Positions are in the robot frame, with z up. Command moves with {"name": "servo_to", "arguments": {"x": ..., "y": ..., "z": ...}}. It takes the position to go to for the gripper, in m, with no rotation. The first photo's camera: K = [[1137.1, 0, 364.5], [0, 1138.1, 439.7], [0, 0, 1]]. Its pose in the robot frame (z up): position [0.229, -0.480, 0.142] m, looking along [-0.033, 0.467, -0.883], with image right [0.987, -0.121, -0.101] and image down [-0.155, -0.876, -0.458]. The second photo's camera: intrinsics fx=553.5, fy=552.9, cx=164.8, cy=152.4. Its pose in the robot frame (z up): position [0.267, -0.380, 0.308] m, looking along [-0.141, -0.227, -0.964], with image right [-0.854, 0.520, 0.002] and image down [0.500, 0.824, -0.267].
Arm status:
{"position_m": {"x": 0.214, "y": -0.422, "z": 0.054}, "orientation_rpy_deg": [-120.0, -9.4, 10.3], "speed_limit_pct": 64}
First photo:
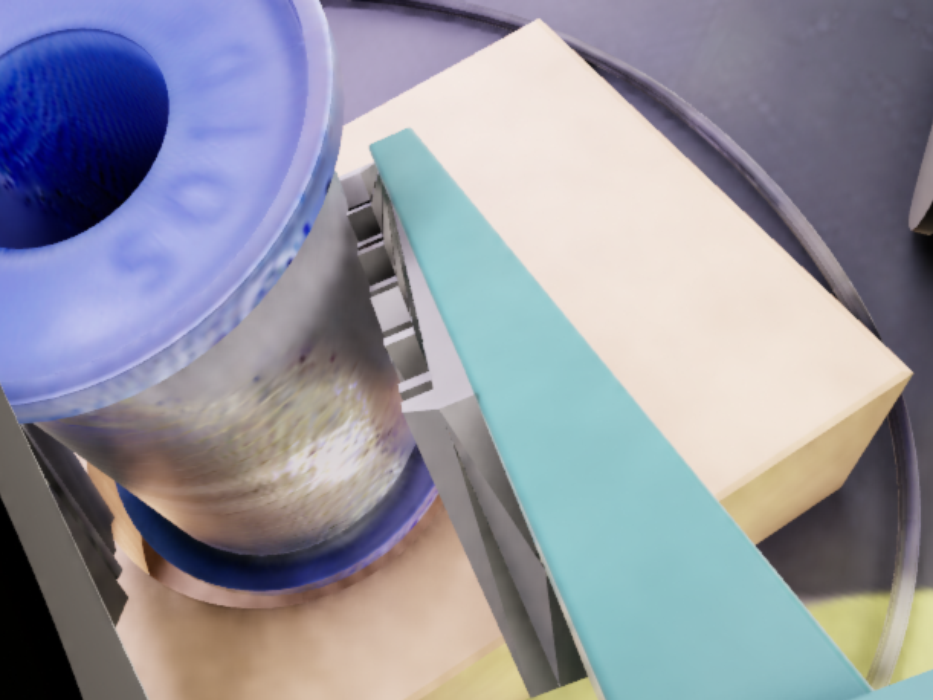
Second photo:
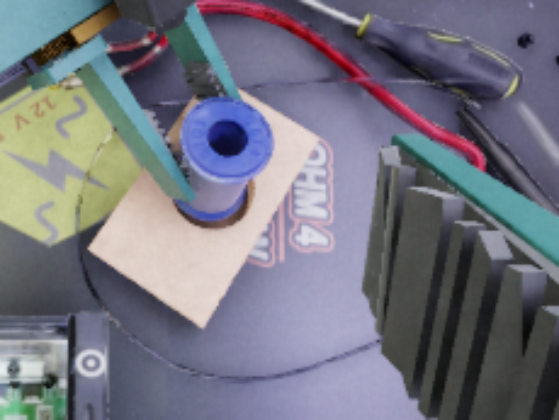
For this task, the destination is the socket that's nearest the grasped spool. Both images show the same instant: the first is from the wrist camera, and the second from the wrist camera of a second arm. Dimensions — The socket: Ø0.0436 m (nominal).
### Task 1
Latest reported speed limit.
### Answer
64%

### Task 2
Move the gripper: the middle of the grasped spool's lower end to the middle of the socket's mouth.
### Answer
{"name": "servo_to", "arguments": {"x": 0.212, "y": -0.420, "z": 0.050}}
